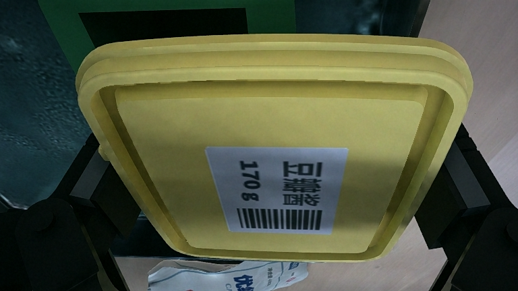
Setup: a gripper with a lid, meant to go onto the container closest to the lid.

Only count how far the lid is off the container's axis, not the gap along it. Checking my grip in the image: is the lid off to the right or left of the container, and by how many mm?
Right, 25 mm
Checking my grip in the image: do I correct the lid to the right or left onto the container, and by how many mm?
Left, 25 mm
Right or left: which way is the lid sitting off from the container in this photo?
right
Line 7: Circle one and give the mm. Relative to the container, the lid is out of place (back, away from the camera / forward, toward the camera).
Forward, toward the camera, 11 mm
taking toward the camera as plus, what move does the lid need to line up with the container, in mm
-11 mm
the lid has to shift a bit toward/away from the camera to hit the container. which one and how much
away, 11 mm
